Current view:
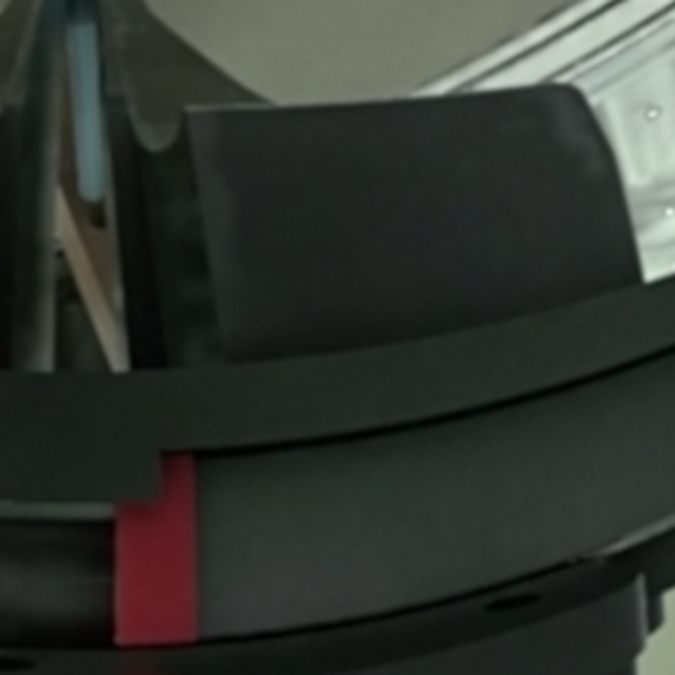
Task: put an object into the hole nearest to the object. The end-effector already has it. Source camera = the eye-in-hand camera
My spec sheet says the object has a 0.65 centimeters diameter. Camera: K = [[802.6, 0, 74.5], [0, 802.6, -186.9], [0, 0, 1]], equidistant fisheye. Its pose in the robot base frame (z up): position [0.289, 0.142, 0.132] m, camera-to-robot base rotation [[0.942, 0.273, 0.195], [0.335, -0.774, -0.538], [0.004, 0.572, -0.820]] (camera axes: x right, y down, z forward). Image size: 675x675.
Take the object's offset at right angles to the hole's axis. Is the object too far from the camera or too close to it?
Too far from the camera, by 6.1 mm.
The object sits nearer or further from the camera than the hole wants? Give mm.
Further, 6.1 mm.
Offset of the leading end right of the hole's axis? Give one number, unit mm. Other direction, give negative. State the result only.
-2.2
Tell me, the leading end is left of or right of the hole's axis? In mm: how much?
Left, 2.2 mm
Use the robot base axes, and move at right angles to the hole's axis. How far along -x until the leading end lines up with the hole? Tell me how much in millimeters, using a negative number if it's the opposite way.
-2.1
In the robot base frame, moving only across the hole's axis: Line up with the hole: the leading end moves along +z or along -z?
+z
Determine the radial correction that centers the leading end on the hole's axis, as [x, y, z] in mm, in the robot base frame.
[2.1, 0.9, 6.1]
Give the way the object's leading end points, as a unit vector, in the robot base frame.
[0.38, -0.93, -0.01]
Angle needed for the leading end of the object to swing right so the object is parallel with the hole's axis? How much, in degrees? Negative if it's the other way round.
0
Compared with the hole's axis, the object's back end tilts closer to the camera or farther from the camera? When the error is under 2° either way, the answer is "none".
none
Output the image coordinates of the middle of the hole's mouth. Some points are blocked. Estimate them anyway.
(102, 215)
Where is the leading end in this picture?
(92, 191)
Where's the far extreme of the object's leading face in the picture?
(92, 180)
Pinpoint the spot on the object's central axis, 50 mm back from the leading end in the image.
(86, 82)
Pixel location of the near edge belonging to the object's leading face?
(93, 201)
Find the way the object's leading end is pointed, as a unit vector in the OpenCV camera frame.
[0.04, 0.82, 0.58]
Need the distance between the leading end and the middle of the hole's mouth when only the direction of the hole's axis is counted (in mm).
2.9 mm
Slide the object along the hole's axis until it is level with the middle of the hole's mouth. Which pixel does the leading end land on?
(93, 196)
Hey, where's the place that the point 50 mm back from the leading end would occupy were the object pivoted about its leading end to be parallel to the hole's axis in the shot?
(86, 81)
